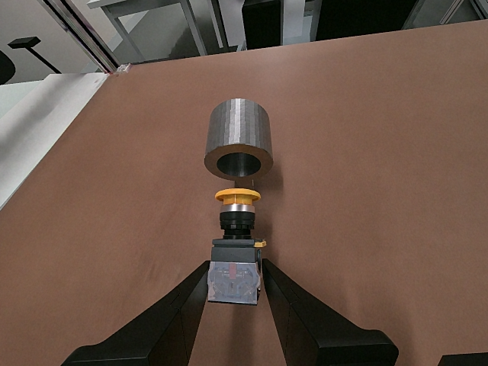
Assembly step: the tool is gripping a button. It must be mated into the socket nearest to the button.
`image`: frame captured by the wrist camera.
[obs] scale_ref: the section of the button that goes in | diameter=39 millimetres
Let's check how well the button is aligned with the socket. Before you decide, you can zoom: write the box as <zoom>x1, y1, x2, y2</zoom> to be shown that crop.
<zoom>100, 100, 360, 360</zoom>
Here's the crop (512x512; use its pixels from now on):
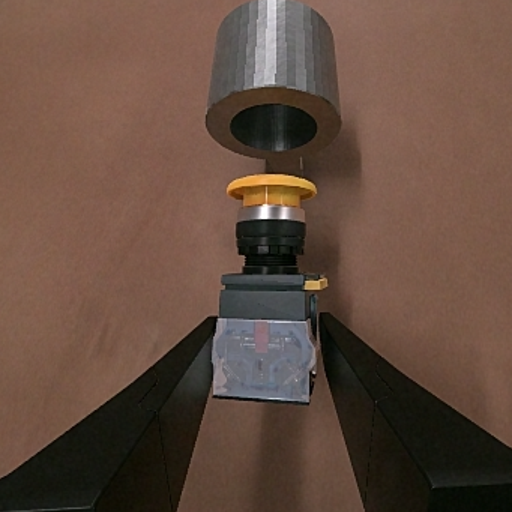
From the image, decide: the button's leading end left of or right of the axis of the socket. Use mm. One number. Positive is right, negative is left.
-0.4
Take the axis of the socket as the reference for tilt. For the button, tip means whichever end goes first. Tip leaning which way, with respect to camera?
Toward the camera.
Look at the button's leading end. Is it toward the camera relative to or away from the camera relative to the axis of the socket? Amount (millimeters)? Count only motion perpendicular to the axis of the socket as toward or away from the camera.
away, 0.2 mm
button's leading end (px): x=272, y=181
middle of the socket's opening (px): x=273, y=130
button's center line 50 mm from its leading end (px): x=270, y=303
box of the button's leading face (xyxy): [234, 171, 309, 189]
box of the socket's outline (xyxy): [229, 103, 317, 150]
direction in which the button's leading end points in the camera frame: [0.00, -0.95, 0.31]
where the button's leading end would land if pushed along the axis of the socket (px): x=273, y=130
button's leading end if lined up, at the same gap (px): x=272, y=181
